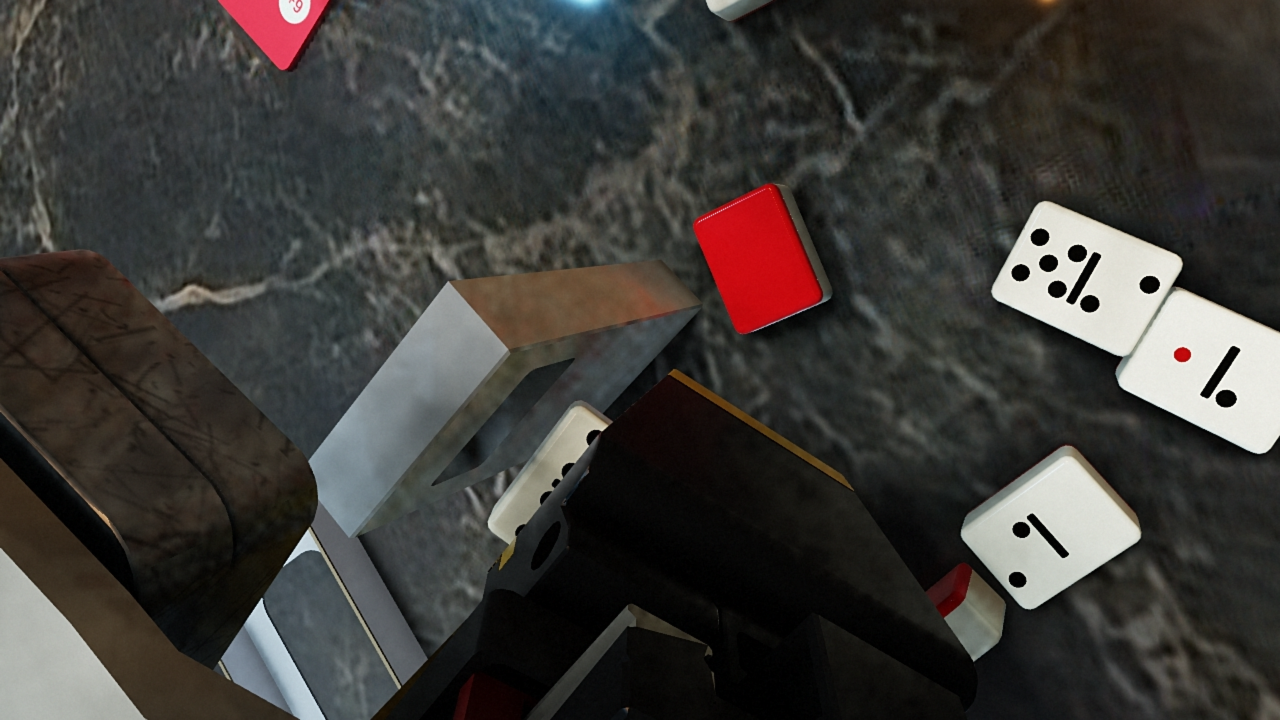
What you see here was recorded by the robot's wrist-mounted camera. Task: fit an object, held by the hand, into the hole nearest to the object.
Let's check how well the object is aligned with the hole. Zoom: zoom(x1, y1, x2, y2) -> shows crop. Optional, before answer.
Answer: zoom(380, 330, 650, 600)
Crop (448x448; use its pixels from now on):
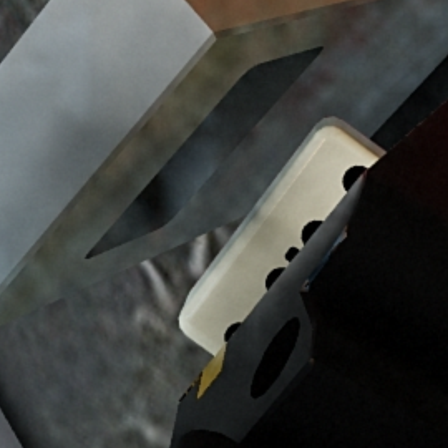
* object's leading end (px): (251, 212)
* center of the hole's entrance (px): (204, 152)
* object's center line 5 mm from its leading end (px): (286, 238)
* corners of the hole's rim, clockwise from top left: (250, 66), (327, 44), (166, 225), (79, 262)
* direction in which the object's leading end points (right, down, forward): [-0.80, -0.60, -0.08]
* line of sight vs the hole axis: 76°
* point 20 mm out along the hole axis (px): (316, 282)
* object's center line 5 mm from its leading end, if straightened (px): (279, 245)
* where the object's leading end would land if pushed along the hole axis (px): (201, 155)
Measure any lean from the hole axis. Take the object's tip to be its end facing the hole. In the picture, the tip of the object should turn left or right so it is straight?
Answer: right
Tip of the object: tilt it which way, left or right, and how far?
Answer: 13° to the right
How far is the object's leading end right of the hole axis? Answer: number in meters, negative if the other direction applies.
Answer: 0.000
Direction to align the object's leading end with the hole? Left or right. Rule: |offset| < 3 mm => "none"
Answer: none
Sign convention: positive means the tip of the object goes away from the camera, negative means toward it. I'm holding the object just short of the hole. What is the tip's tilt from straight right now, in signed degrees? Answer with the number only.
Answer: -14
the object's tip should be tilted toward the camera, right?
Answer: no
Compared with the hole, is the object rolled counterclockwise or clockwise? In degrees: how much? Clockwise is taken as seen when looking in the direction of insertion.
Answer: clockwise, 22°
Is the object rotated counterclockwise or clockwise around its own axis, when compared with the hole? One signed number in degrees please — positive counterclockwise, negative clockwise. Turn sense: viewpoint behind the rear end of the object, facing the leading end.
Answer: -22
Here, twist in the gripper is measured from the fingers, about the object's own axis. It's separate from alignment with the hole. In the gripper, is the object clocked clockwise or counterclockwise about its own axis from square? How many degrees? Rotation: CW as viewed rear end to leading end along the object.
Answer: clockwise, 22°
